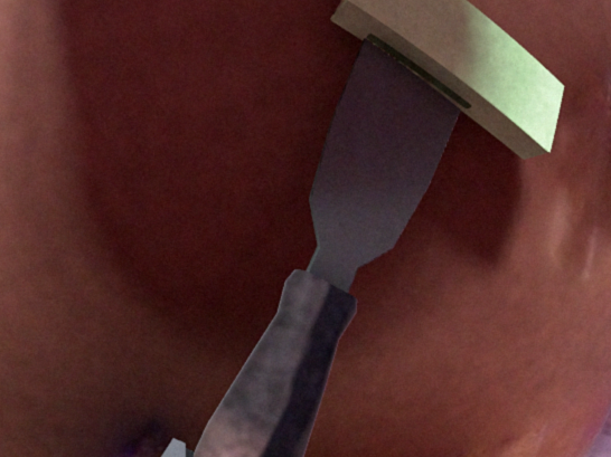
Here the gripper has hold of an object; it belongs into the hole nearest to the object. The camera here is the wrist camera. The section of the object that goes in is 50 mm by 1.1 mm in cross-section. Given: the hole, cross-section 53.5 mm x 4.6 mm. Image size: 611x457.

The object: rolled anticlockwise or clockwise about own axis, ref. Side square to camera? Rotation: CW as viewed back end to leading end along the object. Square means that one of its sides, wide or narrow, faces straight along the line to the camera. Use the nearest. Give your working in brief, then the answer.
Across its leading end, its midline runs from x=364, y=38 to x=459, y=109
Square to the camera, that would run from x=357, y=52 to x=471, y=99
So it's rolled about 22° clockwise
Answer: clockwise

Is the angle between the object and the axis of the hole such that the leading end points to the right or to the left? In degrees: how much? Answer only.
left, 1°

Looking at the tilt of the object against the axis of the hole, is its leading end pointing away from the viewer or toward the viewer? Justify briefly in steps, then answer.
If it were straight, the object would be seen about 54° from end-on
It's seen about 49° from end-on
Its back end leans 54 - 49 = 5° toward the viewer, so its leading end points away from the viewer
Answer: away

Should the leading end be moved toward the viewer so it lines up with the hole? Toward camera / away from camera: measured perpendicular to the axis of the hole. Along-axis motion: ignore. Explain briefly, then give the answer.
Leading end at x=414, y=74, hole at x=421, y=71
Gap along the axis ≈ 4.8 mm
Pushed straight in, it lands at x=418, y=66
Its miss has a component of 4.2 px toward the viewer
Scale that way ≈ 1.44 px/mm
Offset = 4.2 / 1.44 = 2.9 mm
Answer: no

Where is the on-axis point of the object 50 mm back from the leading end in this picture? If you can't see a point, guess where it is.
x=372, y=177

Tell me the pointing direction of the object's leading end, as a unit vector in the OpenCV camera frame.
[0.40, -0.86, 0.33]

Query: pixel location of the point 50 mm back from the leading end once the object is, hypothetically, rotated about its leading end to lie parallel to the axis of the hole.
x=367, y=181

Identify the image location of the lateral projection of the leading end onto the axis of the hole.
x=417, y=80
